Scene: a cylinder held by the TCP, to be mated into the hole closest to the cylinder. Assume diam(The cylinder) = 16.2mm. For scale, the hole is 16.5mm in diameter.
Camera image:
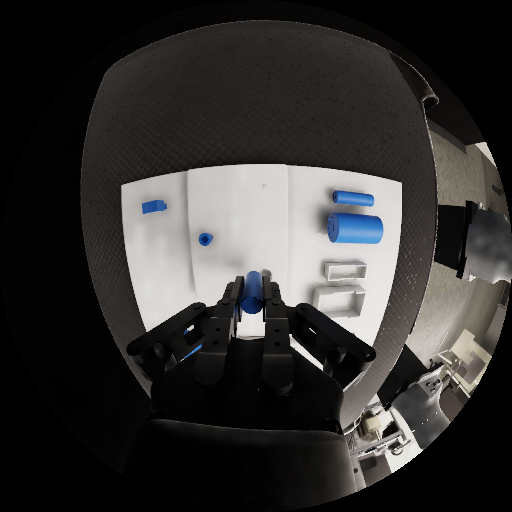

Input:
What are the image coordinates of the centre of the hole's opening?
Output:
(264, 276)

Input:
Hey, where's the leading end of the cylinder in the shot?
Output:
(253, 278)

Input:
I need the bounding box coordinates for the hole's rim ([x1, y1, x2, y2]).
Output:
[256, 269, 272, 283]

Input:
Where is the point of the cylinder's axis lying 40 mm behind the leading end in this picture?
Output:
(252, 299)

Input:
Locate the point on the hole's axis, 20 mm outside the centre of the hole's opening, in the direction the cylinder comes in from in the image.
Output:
(264, 283)

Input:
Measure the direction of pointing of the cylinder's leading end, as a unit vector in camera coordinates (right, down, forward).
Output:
[0.02, -0.30, 0.95]

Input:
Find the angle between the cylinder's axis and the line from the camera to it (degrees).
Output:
25°

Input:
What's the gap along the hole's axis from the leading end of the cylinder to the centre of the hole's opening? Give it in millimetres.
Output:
Hard to tell from this far: about 10 to 30 mm. A closer look would help.

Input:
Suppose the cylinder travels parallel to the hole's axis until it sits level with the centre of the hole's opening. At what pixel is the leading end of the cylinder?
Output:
(254, 272)

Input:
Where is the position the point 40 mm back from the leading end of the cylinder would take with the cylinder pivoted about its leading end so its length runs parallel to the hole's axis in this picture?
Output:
(252, 297)

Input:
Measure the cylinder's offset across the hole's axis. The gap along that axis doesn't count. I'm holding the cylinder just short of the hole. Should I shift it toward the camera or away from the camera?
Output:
I should shift it away from the camera.

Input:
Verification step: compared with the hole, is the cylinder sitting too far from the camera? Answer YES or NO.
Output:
NO

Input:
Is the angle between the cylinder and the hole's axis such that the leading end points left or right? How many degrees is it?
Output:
0°

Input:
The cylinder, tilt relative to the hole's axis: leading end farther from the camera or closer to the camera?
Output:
Closer

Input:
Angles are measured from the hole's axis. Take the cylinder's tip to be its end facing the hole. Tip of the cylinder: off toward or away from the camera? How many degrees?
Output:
Toward, 3°

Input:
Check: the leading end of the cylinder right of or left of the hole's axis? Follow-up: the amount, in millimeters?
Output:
Left, 11 mm

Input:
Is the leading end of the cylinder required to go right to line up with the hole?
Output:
Yes
